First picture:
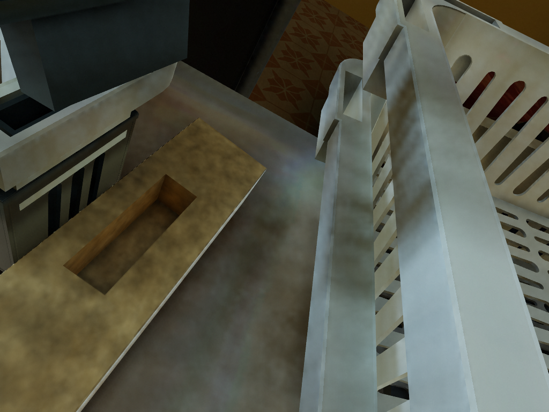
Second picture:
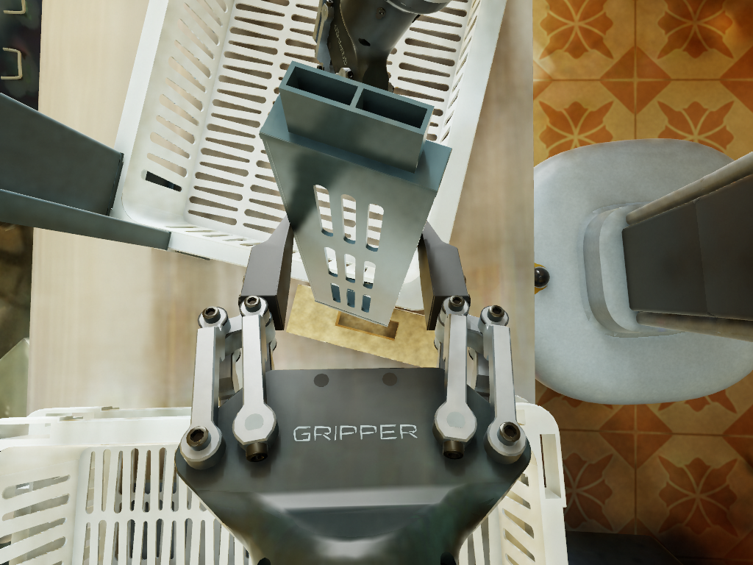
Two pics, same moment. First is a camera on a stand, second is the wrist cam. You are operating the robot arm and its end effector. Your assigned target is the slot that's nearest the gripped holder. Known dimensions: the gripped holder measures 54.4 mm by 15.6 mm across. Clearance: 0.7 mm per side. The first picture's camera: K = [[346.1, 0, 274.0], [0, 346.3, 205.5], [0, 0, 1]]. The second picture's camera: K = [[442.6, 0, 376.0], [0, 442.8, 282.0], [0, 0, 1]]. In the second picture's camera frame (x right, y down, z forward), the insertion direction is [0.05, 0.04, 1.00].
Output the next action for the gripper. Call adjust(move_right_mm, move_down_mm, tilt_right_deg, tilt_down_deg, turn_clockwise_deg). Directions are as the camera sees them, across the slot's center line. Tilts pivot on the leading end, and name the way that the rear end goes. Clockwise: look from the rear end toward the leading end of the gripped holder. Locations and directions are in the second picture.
adjust(4.3, 14.1, -6, 15, -5)
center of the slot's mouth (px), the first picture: (139, 226)
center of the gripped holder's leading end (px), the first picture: (116, 72)
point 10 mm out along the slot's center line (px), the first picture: (143, 213)
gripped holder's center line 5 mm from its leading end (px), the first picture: (114, 50)
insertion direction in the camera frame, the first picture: [-0.44, 0.52, 0.74]
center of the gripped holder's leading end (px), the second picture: (354, 310)
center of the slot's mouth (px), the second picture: (366, 324)
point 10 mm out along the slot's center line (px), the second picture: (366, 324)
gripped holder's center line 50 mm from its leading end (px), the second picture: (354, 292)
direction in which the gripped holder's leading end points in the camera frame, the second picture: [-0.05, 0.29, 0.96]
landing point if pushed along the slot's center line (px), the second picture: (362, 308)
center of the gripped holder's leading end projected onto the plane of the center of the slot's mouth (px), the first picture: (98, 219)

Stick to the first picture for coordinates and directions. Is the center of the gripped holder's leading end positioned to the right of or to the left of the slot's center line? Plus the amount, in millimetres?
left, 14.7 mm

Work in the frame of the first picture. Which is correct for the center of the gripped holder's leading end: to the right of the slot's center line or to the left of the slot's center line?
left
